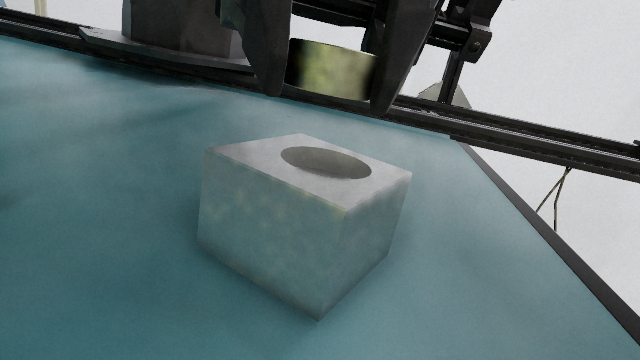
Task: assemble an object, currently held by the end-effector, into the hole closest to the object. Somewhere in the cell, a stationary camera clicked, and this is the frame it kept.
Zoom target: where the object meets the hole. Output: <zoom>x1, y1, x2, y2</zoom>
<zoom>190, 0, 400, 210</zoom>
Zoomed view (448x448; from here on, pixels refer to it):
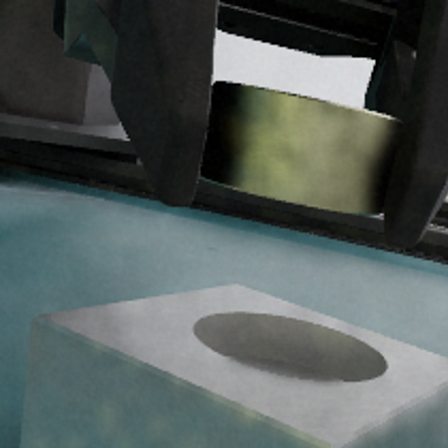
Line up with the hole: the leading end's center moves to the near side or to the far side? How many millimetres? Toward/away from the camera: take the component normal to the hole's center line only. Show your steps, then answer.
Leading end at x=289, y=194, hole at x=291, y=343
Gap along the axis ≈ 19.3 mm
Pushed straight in, it lands at x=262, y=330
Its miss has a component of 7.2 px to the far side
Scale that way ≈ 2.05 px/mm
Offset = 7.2 / 2.05 = 3.5 mm
Answer: Near side, 3.5 mm
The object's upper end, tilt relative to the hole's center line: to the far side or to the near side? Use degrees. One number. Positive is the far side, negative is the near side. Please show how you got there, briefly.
If it were straight, the object would be seen about 84° from end-on
It's seen about 86° from end-on
Its upper end leans 86 - 84 = 2° to the far side, so its leading end points to the near side
Answer: +2
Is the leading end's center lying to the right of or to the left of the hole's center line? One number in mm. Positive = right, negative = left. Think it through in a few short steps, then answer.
Leading end at x=289, y=194, hole at x=291, y=343
Gap along the axis ≈ 19.3 mm
Pushed straight in, it lands at x=262, y=330
Its miss has a component of 30.2 px left
Scale that way ≈ 7.13 px/mm
Offset = 30.2 / 7.13 = 4.2 mm
Answer: -4.2
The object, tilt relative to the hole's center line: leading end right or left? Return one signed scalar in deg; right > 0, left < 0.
0
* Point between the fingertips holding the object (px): x=301, y=170
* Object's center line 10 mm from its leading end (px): x=305, y=117
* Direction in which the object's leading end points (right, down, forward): [-0.20, 0.93, 0.30]
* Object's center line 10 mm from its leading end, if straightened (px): x=305, y=117
